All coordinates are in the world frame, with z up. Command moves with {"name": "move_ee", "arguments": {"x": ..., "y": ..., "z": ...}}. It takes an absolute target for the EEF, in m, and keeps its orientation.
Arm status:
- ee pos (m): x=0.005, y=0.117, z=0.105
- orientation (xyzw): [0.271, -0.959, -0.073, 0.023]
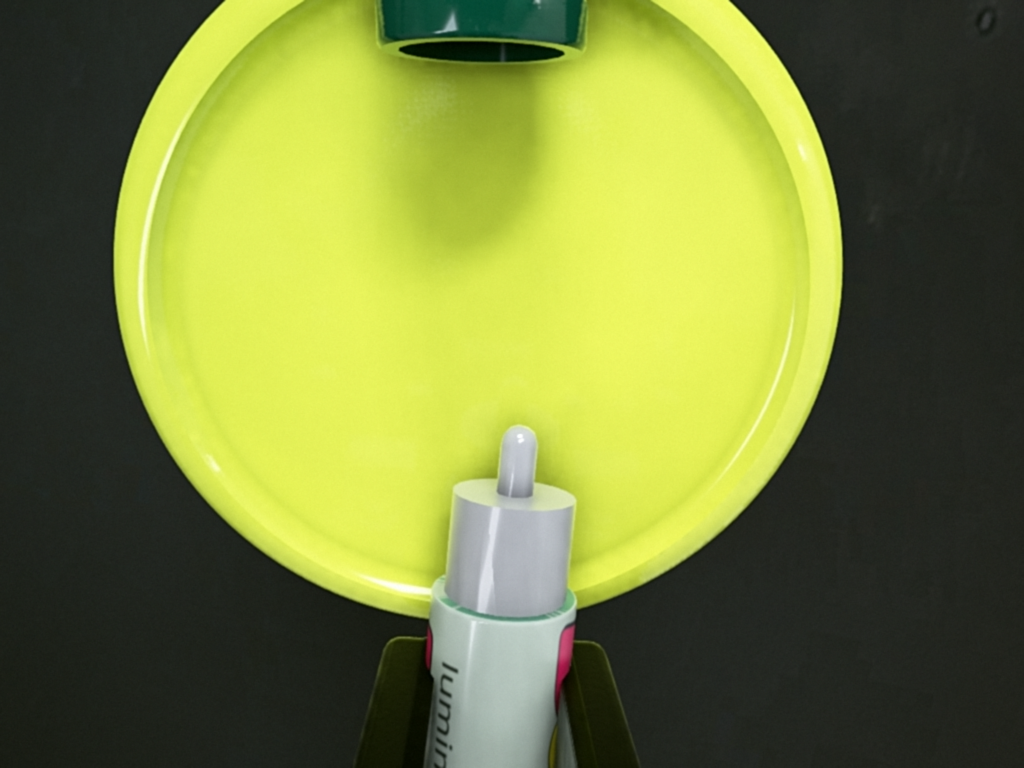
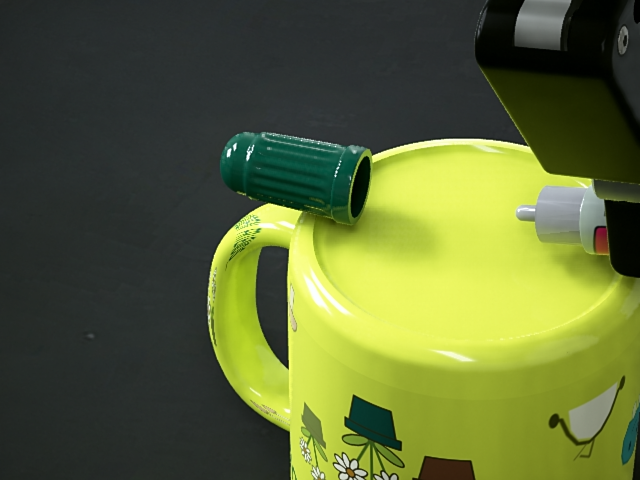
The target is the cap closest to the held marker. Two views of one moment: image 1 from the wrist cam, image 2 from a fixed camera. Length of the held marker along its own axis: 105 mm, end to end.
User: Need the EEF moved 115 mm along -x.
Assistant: {"name": "move_ee", "arguments": {"x": -0.110, "y": 0.117, "z": 0.105}}
